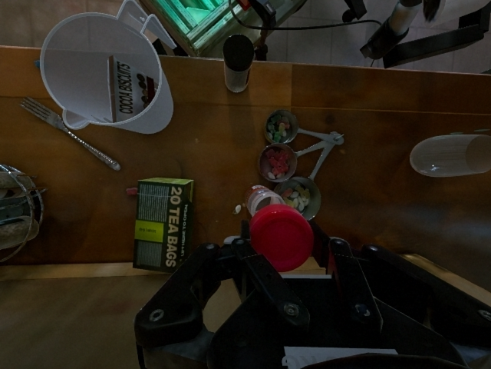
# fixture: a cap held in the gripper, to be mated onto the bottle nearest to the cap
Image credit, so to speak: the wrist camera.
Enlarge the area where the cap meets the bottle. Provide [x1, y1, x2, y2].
[210, 160, 350, 300]
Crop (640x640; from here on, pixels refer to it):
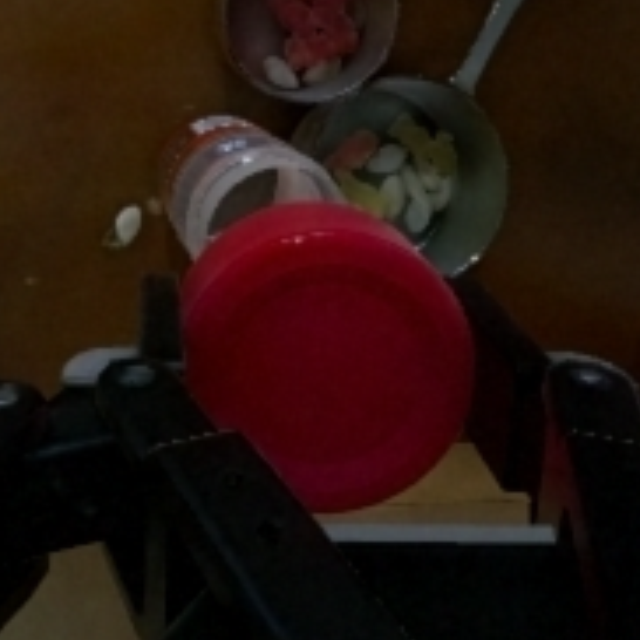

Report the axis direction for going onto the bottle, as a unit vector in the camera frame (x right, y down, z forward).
[-0.09, -0.08, 0.99]

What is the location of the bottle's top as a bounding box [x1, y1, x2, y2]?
[192, 152, 344, 304]

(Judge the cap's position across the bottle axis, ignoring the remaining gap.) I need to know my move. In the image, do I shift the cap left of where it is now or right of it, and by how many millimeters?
Right of it, 13.8 mm

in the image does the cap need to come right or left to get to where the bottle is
right

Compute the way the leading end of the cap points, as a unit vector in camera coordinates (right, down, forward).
[0.00, -0.14, 0.99]

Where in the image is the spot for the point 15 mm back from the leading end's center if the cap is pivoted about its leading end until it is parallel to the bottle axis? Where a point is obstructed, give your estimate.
(329, 362)

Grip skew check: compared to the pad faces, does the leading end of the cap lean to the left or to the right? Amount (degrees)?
0°

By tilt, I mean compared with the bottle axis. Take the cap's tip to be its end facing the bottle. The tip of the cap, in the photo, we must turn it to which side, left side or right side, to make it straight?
left

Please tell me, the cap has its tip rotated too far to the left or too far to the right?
Too far to the right.

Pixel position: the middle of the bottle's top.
(269, 229)

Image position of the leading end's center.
(307, 332)
